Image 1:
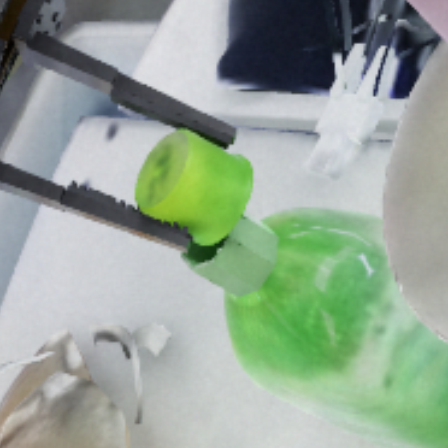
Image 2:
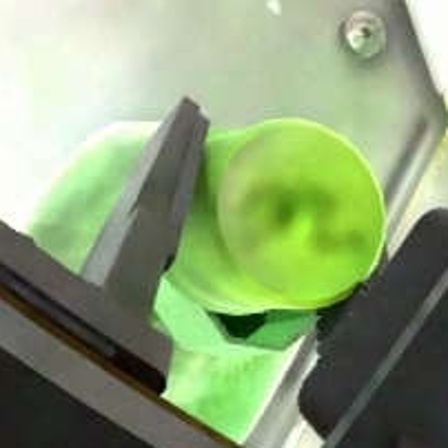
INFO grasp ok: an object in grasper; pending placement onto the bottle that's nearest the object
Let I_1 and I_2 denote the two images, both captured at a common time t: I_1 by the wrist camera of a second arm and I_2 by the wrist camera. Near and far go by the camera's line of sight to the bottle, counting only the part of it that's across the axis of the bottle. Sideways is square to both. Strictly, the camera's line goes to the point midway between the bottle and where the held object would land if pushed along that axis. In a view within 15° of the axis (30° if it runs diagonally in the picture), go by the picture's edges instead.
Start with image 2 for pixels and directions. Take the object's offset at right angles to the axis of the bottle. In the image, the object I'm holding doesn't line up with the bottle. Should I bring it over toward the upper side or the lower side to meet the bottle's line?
lower
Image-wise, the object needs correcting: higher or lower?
Lower
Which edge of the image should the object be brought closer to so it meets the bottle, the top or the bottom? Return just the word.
bottom
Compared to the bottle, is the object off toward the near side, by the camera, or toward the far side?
Toward the near side, 3.9 mm.
